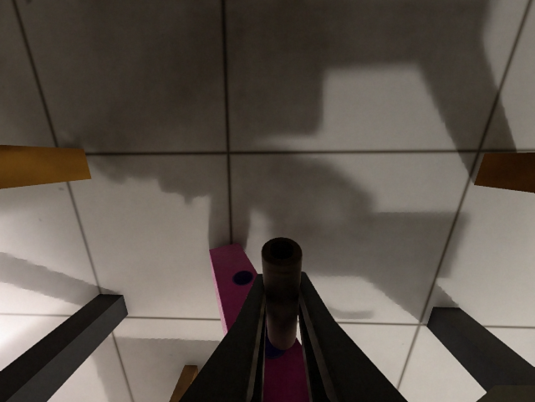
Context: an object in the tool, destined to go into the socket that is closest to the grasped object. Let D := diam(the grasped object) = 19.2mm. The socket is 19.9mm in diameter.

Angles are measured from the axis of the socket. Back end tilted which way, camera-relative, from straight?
Toward the camera.
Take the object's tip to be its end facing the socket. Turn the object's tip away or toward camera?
toward
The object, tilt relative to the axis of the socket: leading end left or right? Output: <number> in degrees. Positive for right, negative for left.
1
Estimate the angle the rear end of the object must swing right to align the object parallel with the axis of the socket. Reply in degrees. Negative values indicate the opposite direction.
1
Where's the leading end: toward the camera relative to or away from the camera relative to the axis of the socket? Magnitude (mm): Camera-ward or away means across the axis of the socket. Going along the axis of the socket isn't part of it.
Toward, 1 mm
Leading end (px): (281, 332)
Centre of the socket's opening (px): (271, 339)
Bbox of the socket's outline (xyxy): [257, 325, 286, 356]
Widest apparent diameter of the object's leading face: 34 px
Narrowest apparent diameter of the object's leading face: 28 px
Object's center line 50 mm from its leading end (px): (281, 284)
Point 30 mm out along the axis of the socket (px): (271, 304)
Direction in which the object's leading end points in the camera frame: [0.04, 0.89, 0.46]
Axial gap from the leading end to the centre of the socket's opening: 8 mm
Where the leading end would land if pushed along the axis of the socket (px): (281, 341)
